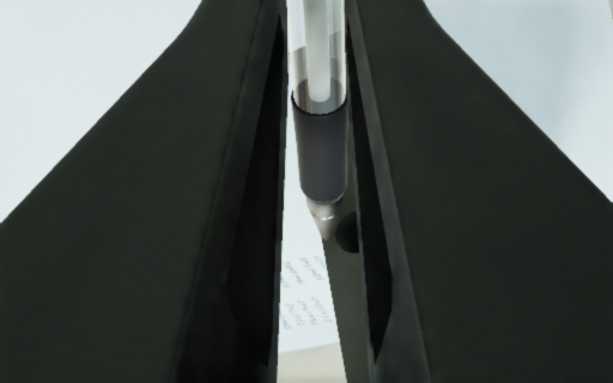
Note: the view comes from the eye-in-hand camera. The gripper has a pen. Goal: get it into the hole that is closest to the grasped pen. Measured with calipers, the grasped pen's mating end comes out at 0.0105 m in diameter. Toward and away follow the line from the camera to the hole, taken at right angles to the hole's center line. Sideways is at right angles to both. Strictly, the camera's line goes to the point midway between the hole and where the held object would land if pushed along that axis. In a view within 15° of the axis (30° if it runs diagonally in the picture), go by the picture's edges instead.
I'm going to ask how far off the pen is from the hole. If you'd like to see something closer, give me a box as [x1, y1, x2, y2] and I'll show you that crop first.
[250, 110, 490, 350]
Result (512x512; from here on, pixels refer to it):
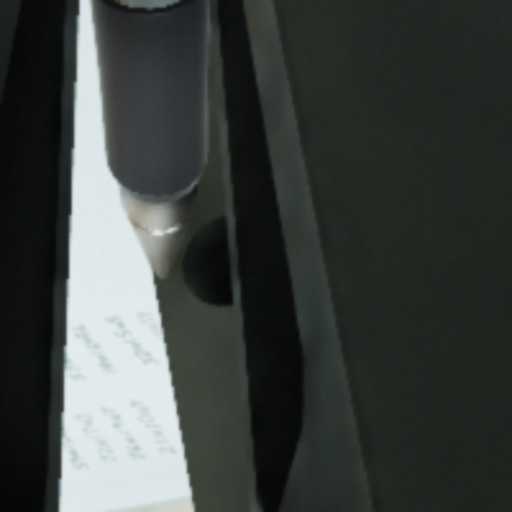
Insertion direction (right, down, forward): [0.41, 0.45, 0.80]
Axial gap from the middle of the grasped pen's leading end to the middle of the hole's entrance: 1.4 mm
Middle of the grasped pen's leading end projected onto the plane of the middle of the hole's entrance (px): [166, 280]
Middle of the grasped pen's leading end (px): [162, 275]

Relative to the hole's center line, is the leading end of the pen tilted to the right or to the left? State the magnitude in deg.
Left, 20°

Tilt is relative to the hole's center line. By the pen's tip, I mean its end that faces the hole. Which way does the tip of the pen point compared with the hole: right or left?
Left
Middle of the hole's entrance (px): [228, 259]
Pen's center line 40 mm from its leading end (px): [152, 62]

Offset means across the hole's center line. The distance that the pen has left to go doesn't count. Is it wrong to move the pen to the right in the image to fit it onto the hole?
No
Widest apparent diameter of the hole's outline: 100 px
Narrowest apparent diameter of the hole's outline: 85 px
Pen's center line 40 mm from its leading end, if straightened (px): [1, 111]
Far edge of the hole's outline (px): [199, 229]
